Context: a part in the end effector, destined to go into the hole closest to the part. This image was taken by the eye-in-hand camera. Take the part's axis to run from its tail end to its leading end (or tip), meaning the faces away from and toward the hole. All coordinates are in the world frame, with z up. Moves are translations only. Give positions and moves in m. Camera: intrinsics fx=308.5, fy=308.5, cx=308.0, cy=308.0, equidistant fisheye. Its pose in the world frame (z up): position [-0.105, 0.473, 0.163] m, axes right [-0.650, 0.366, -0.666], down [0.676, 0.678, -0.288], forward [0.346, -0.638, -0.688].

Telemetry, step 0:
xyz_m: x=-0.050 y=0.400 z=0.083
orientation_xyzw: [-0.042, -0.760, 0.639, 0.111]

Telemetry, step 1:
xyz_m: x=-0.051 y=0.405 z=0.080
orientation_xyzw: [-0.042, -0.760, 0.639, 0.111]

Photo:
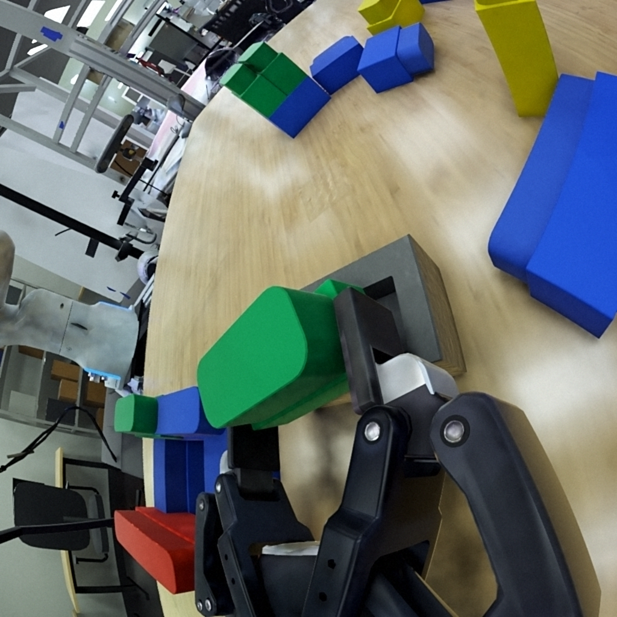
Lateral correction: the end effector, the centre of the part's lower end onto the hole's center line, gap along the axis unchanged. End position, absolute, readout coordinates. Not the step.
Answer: x=-0.058 y=0.393 z=0.080
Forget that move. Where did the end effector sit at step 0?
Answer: x=-0.050 y=0.400 z=0.083
